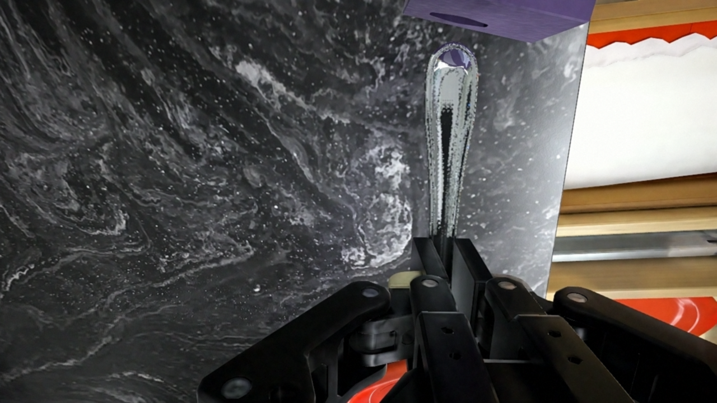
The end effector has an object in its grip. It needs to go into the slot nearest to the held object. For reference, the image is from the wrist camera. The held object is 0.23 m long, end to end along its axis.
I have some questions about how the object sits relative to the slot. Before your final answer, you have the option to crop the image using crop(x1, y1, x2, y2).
crop(350, 0, 600, 250)
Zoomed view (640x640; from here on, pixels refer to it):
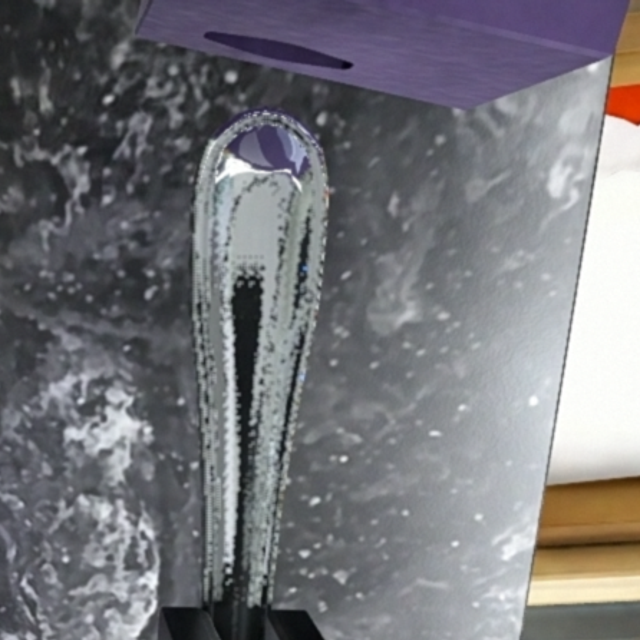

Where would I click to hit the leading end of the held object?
(264, 108)

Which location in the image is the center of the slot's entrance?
(278, 50)

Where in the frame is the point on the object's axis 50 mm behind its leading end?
(247, 448)

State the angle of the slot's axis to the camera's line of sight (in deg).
77 degrees

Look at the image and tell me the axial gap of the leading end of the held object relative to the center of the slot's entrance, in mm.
8 mm

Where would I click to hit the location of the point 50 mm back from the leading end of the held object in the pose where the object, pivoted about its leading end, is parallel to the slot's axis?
(183, 438)

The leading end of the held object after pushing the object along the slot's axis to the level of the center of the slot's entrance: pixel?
(278, 48)

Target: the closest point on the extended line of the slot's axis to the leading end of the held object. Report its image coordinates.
(263, 110)

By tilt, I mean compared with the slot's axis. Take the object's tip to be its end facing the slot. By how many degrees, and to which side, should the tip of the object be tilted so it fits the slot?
11° to the right

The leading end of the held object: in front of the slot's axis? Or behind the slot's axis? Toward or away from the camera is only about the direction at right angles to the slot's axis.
in front

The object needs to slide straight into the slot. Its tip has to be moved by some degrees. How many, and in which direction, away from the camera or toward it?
4 degrees, toward the camera.

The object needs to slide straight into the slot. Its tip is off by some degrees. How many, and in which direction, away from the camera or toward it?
4 degrees, away from the camera.
